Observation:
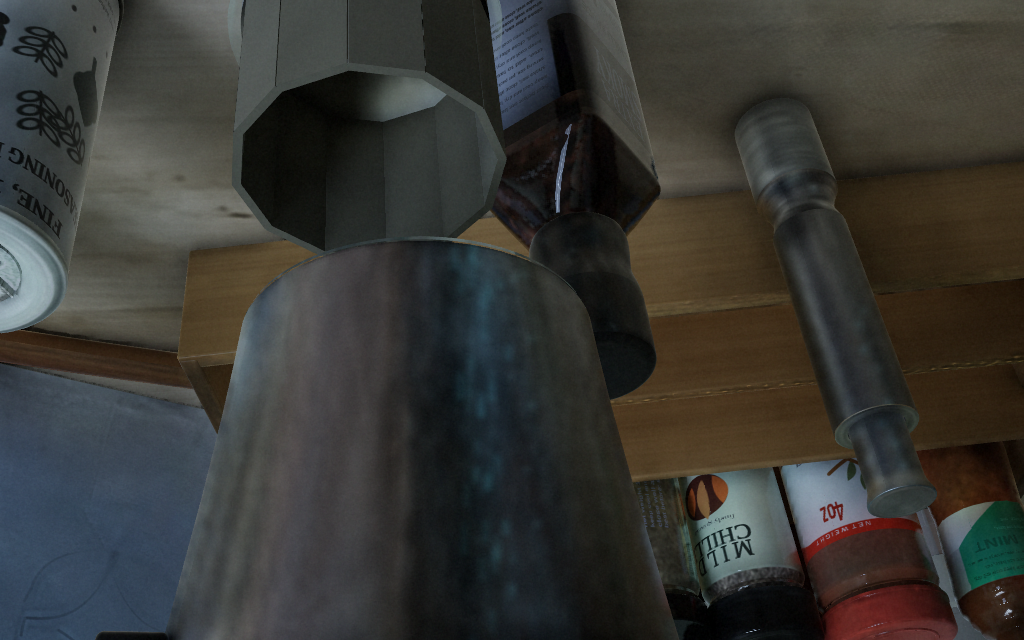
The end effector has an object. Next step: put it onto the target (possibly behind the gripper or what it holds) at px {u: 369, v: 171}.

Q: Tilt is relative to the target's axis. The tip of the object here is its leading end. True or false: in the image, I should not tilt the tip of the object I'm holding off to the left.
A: False
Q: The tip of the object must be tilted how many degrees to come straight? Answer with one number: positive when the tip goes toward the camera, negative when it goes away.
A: -5°
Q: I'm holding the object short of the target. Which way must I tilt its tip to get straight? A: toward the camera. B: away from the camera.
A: B
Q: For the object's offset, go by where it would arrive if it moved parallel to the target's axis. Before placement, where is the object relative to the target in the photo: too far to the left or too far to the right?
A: It's too far to the right.
